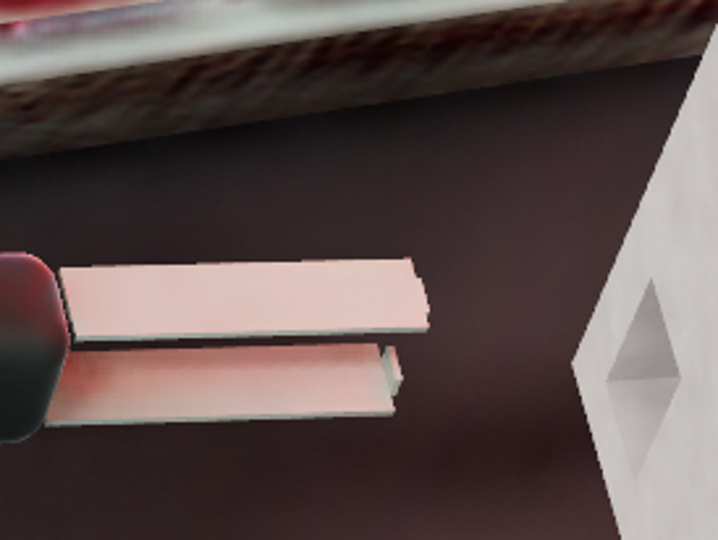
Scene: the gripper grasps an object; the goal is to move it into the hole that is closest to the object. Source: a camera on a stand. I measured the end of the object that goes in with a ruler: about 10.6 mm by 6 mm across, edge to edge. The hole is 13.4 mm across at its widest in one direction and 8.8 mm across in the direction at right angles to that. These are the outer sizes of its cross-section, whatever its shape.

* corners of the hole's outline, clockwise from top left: [651, 275], [681, 378], [634, 483], [605, 381]
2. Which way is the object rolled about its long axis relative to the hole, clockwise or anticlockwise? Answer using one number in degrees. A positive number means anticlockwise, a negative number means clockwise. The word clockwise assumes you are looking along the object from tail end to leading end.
2
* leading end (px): [408, 337]
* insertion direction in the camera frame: [0.96, -0.07, 0.28]
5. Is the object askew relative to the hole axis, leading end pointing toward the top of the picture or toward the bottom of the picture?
down
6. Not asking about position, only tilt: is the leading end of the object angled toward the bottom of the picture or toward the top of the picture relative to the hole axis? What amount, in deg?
down, 2°
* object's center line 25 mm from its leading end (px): [72, 346]
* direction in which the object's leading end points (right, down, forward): [0.96, -0.03, 0.29]
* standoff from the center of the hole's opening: 15.4 mm
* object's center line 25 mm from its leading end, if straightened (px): [72, 359]
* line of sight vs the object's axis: 71°
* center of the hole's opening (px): [642, 380]
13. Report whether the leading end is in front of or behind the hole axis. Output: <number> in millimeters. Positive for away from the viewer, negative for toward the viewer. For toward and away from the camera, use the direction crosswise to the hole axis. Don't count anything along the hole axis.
5.8
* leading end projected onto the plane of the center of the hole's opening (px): [611, 324]
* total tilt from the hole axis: 2°
